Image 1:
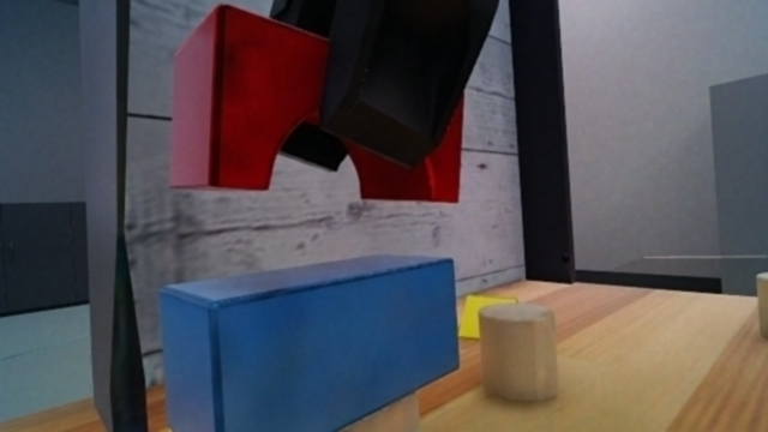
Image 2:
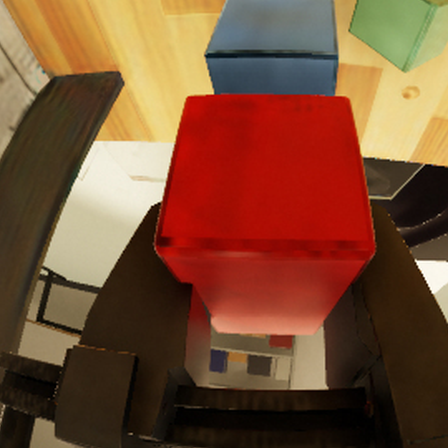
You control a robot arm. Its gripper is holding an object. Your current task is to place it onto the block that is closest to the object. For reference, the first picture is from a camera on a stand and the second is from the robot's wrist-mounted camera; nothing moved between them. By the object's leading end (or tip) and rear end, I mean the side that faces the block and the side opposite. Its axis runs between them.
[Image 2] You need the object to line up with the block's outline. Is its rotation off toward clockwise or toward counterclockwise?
It's off toward clockwise.
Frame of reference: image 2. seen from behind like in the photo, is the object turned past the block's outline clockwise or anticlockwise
clockwise
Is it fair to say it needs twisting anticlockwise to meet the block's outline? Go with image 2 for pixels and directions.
Yes
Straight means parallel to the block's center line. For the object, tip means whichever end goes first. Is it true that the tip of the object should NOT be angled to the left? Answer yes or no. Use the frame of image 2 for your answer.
yes
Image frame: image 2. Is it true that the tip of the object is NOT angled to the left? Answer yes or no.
no
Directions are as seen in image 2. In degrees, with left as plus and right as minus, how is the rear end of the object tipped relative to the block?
-4.9°
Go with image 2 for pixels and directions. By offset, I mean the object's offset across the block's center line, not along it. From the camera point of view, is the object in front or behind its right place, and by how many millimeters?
In front, 2.5 mm
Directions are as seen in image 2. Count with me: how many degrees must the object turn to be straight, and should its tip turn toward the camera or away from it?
4.2 degrees, toward the camera.
